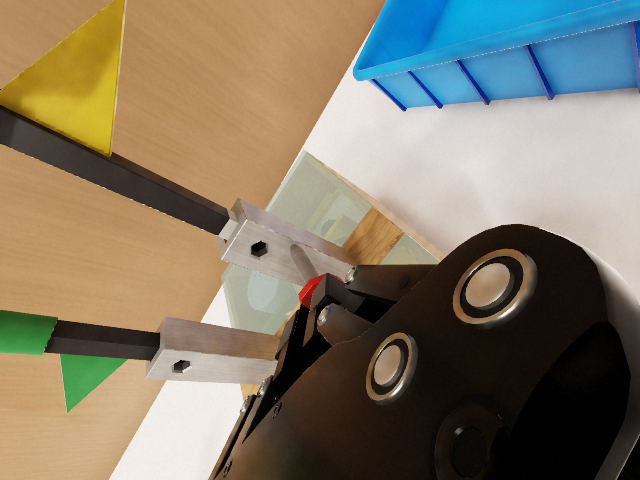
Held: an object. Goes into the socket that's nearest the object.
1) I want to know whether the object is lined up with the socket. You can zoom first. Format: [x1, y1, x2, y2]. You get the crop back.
[250, 190, 380, 320]
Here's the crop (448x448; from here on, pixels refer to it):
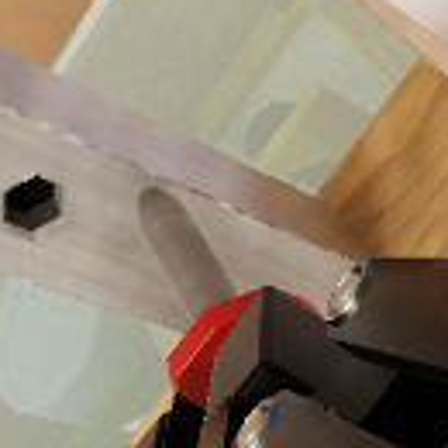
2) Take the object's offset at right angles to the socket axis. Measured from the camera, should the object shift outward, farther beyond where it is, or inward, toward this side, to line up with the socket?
Inward
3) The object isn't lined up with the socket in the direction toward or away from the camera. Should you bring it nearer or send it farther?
Nearer
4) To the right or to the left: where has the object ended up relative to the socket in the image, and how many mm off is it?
To the right, 12.7 mm
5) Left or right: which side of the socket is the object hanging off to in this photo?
right
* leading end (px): [149, 196]
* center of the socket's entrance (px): [35, 207]
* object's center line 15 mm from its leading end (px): [196, 274]
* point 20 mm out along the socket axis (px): [79, 314]
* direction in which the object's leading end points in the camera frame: [-0.41, -0.56, 0.72]
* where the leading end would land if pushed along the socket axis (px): [145, 188]
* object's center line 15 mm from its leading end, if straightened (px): [193, 270]
